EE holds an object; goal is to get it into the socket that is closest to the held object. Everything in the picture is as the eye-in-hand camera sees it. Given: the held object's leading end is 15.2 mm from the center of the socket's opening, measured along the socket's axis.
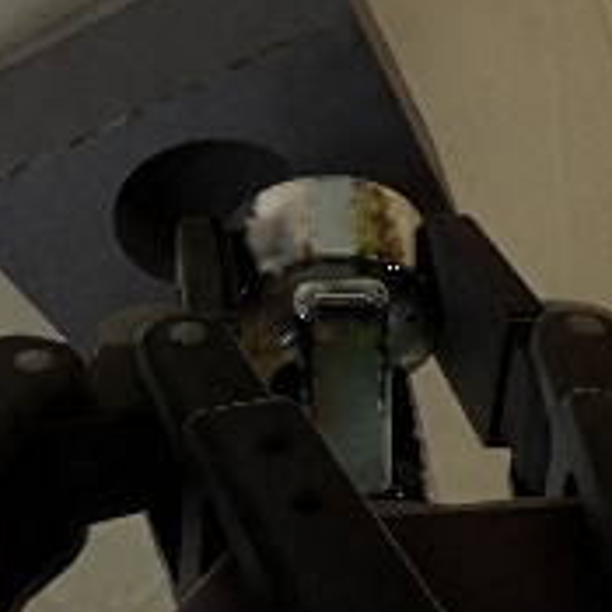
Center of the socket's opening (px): (212, 218)
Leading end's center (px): (319, 249)
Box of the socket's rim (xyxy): [112, 138, 311, 289]
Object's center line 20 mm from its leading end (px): (330, 341)
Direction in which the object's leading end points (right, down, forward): [0.01, -0.72, 0.69]
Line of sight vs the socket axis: 41°
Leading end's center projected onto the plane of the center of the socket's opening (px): (309, 192)

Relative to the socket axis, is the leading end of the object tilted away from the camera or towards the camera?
Towards

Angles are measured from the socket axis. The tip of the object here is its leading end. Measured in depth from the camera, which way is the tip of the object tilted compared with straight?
Toward the camera

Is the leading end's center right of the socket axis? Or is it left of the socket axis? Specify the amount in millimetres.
18.2 mm right

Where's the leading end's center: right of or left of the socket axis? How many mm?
18.2 mm right

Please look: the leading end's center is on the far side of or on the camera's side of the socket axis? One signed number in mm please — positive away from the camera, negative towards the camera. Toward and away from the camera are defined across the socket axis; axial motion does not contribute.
-3.1

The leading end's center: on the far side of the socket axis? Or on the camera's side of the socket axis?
Camera's side
